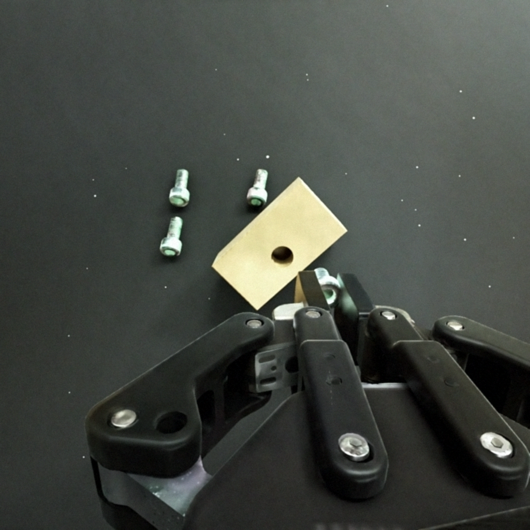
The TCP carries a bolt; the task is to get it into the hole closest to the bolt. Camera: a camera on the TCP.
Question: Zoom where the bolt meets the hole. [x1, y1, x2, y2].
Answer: [230, 210, 380, 360]
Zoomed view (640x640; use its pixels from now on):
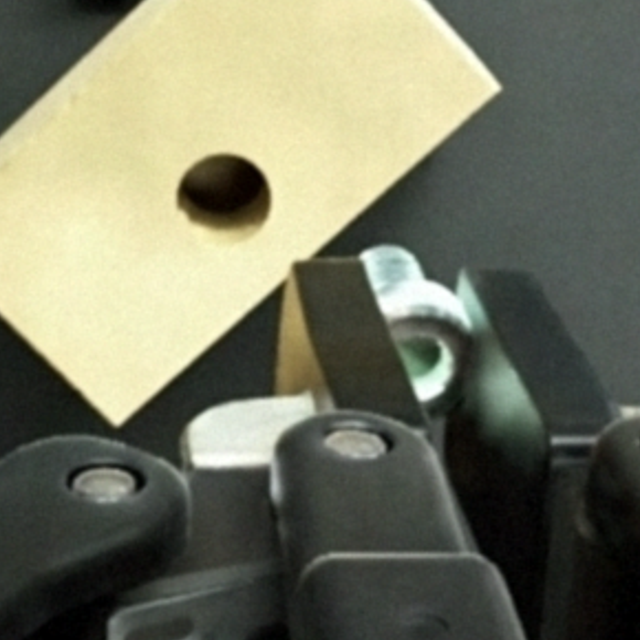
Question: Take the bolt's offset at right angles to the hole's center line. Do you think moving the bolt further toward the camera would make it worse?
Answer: No
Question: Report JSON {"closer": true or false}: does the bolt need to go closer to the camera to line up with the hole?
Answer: {"closer": true}
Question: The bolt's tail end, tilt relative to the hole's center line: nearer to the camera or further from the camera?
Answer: further
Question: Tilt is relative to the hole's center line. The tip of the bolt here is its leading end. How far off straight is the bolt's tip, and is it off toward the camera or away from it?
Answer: 2°, toward the camera
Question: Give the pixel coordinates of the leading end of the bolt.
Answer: (385, 279)
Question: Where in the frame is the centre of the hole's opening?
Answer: (223, 199)
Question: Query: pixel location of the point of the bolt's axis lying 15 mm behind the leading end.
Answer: (404, 331)
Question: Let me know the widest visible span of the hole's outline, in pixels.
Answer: 97
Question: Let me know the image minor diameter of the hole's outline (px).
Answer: 93
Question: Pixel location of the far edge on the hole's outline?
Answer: (234, 244)
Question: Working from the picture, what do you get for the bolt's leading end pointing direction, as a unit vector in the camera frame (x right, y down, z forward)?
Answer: [0.00, -0.32, 0.95]
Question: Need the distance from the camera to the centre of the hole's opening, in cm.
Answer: 20.1 cm
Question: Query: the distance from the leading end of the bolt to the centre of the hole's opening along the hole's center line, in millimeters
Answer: 18
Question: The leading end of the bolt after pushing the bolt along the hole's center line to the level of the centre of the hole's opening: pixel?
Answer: (368, 231)
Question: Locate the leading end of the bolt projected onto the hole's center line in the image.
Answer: (227, 245)
